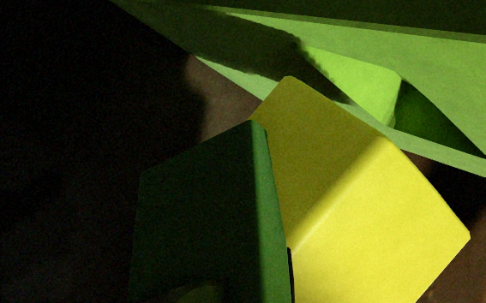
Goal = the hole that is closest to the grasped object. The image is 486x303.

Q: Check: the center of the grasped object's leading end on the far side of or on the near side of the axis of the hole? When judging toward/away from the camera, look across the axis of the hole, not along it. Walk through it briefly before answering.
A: Leading end at [384, 155], hole at [389, 102]
Gap along the axis ≈ 9.6 mm
Pushed straight in, it lands at [411, 102]
Its miss has a component of 9.2 px to the near side
Scale that way ≈ 1.46 px/mm
Offset = 9.2 / 1.46 = 6.3 mm
So: near side

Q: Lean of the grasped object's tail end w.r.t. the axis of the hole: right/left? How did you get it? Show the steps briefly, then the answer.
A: Leading end at [384, 155]
20 mm back along its center line: [305, 249]
If it were straight, that would be at [327, 264]
The difference has a component of 26.3 px left
At about 6.42 px/mm, that's 26.3 / 6.42 = 4.1 mm
Its tail end leans asin(4.1 / 20) = 12° that way, so its leading end points right
So: left

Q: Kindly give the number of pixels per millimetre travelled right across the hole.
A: 5.9

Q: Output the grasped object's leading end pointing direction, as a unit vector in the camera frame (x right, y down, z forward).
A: [0.63, -0.78, -0.04]
